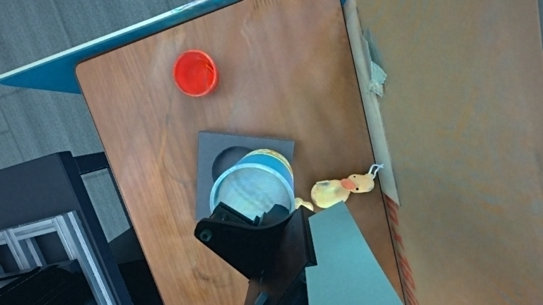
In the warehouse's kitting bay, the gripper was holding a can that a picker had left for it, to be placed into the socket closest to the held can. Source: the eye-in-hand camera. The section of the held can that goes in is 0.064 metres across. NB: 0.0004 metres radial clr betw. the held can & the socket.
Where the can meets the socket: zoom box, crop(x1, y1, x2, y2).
crop(150, 40, 360, 250)
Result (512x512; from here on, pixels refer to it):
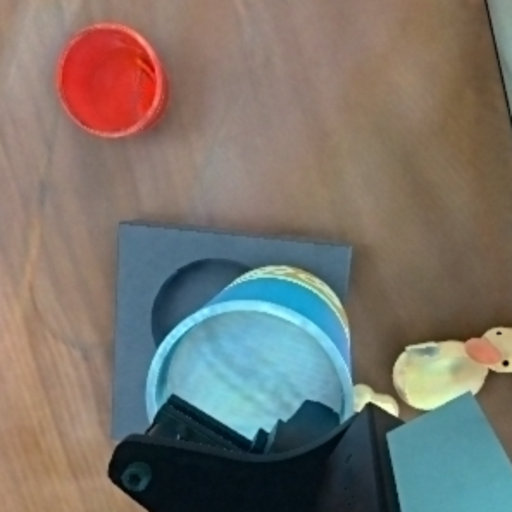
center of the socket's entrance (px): (217, 326)
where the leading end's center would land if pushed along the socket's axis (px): (280, 331)
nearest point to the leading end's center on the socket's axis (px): (214, 329)
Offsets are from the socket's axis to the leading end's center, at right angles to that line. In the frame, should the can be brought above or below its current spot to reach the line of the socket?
Above
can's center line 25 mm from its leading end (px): (271, 351)
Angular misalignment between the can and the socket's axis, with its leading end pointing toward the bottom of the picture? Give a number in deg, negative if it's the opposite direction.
0
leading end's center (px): (279, 334)
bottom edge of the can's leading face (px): (279, 401)
